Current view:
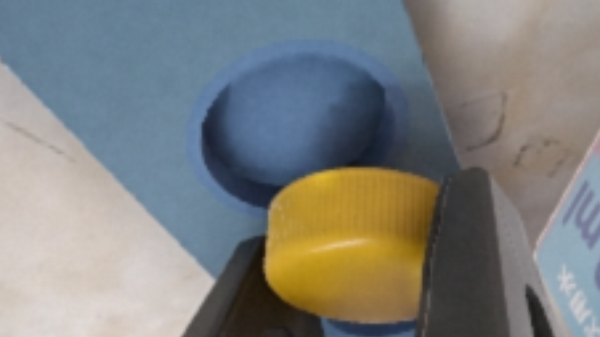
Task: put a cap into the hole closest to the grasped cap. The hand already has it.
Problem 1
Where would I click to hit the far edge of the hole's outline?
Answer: (319, 206)
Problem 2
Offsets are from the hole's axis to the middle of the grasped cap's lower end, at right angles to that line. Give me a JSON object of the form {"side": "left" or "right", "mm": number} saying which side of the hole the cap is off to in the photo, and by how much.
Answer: {"side": "right", "mm": 6.8}
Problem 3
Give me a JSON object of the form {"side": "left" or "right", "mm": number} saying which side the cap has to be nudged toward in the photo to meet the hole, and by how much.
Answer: {"side": "left", "mm": 6.8}
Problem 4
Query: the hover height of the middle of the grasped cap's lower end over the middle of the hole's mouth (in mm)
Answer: 15.8
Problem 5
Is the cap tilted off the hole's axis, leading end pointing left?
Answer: No
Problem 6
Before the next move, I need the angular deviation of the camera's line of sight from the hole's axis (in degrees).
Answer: 40
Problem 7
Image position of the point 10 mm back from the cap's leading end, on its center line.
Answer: (364, 282)
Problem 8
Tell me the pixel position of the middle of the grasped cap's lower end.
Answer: (367, 222)
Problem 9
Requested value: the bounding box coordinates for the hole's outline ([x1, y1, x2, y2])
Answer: [200, 53, 394, 210]
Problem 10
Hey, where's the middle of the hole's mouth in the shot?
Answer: (299, 140)
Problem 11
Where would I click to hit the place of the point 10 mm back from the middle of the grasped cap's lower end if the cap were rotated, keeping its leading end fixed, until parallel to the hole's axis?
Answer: (382, 273)
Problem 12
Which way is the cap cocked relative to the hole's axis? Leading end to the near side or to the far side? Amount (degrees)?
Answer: 12 degrees to the near side
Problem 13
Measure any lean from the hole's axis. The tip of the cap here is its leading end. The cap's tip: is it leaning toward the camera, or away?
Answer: toward
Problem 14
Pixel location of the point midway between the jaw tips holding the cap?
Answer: (367, 240)
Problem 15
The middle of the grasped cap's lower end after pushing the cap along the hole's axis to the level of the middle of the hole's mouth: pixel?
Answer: (346, 155)
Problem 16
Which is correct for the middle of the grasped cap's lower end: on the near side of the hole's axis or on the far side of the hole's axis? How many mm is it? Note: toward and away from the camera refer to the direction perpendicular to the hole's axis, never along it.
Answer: 5.6 mm to the far side
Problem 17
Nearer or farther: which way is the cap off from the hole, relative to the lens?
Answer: Farther
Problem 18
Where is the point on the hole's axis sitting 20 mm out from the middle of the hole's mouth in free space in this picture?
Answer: (321, 230)
